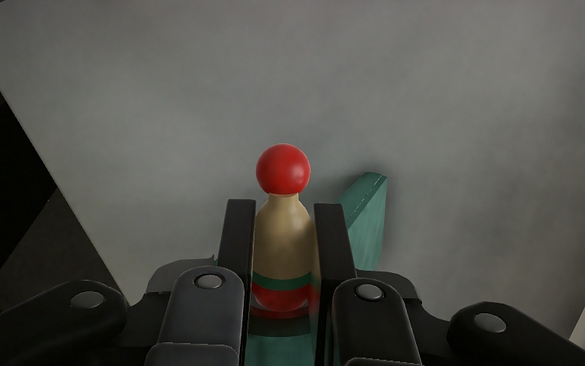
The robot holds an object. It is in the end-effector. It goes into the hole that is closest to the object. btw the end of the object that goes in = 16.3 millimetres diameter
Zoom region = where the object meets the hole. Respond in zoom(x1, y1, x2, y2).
zoom(180, 70, 460, 350)
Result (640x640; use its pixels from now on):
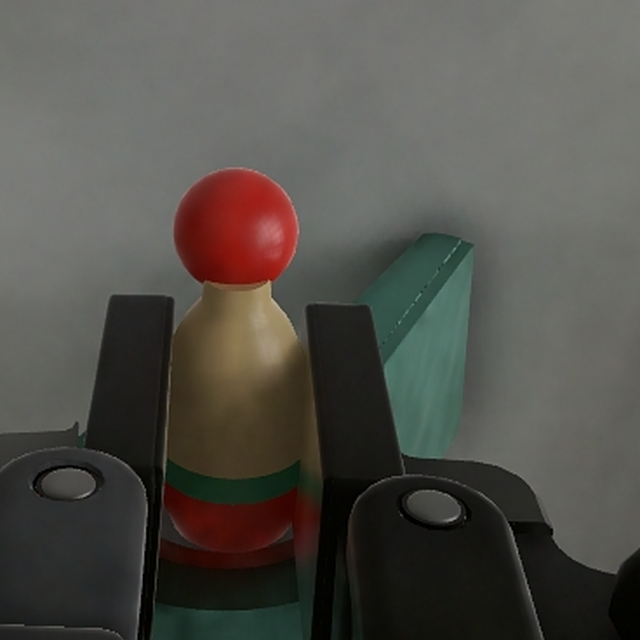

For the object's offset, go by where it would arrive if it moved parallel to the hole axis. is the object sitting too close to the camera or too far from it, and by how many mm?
too close to the camera, 6.1 mm

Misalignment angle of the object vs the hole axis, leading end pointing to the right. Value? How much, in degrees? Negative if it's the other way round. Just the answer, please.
-1

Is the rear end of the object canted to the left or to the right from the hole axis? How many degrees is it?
right, 1°
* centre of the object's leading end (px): [231, 519]
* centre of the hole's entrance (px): [229, 486]
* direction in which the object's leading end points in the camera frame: [-0.03, 0.89, 0.46]
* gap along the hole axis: 0.3 mm
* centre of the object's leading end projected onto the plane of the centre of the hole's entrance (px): [231, 521]
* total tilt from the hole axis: 1°
